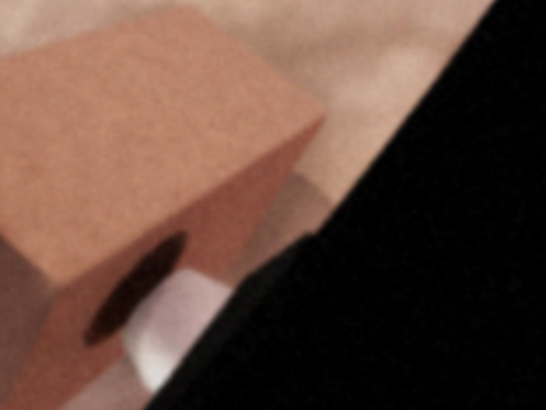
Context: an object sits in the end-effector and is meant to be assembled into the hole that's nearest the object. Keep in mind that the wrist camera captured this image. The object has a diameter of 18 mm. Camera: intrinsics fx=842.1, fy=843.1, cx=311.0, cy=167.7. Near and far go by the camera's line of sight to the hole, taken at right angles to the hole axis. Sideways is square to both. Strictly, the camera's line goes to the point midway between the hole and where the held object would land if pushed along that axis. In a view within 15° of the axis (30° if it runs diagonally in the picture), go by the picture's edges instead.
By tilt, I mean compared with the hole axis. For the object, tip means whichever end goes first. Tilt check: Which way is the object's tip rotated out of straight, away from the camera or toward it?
The tip is rotated 7° away from the camera.
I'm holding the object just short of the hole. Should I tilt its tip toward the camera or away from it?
Toward the camera.
